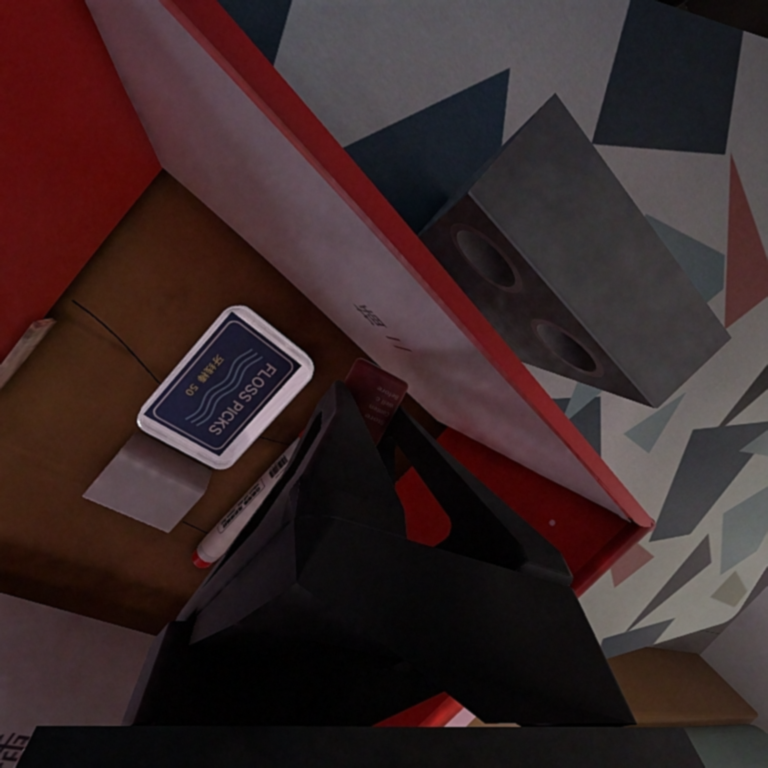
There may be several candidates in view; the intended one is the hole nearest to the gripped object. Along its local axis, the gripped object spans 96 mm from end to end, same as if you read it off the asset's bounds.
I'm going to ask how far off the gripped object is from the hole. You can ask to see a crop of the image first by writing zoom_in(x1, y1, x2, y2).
zoom_in(310, 170, 630, 490)
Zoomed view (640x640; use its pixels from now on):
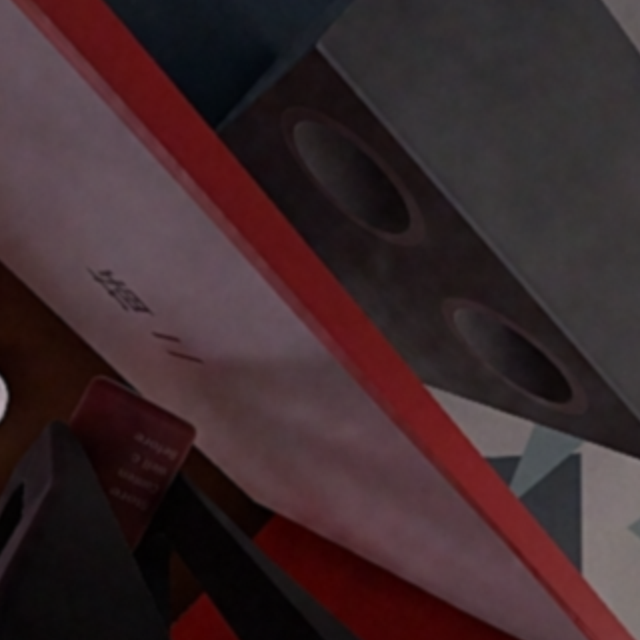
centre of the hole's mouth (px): (350, 180)
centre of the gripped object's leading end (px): (148, 400)
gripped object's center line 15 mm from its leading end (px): (111, 469)
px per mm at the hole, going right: 5.6
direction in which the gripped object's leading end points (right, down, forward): [0.48, -0.88, -0.05]
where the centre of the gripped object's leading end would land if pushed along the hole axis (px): (349, 180)
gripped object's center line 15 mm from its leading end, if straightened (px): (96, 457)

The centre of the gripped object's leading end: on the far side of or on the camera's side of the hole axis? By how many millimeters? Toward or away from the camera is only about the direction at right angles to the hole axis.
0 mm

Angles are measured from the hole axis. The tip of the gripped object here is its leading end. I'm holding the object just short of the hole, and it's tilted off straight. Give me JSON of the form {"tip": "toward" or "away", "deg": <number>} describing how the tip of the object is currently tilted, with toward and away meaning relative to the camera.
{"tip": "away", "deg": 4}

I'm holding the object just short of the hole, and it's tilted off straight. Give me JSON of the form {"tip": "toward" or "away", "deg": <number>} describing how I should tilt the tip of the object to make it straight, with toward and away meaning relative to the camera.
{"tip": "toward", "deg": 4}

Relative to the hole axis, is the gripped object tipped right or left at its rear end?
right

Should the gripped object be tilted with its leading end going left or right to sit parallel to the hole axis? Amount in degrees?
right, 14°
